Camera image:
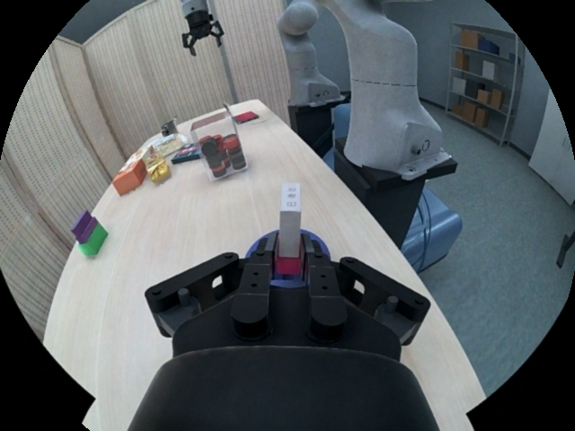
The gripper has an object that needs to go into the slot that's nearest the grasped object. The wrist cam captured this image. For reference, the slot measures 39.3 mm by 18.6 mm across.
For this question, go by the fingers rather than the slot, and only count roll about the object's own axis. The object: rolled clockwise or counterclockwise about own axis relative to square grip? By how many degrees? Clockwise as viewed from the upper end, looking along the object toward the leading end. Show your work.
Across its leading end, its midline runs from (278, 255) to (298, 256)
Square in the fingers, that would run from (278, 255) to (298, 256)
So it's rolled about 0°
=> 0 degrees
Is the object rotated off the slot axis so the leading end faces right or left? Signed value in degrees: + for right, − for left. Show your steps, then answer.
Leading end at (288, 256)
50 mm back along its center line: (290, 212)
If it were straight, that would be at (277, 216)
The difference has a component of 13.0 px right
At about 1.41 px/mm, that's 13.0 / 1.41 = 9.2 mm
Its upper end leans asin(9.2 / 50) = 11° that way, so its leading end points left
=> -11
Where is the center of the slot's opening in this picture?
(285, 261)
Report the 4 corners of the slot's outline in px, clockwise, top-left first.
(278, 244), (296, 243), (293, 280), (272, 279)
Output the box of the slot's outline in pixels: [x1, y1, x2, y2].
[272, 243, 296, 280]
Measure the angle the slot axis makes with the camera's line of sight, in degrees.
34 degrees
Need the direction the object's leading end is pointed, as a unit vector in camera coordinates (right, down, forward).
[-0.02, 0.76, 0.65]
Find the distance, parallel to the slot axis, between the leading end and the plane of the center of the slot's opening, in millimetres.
7.6 mm
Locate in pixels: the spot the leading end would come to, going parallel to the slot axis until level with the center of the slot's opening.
(290, 260)
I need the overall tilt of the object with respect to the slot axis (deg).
11 degrees
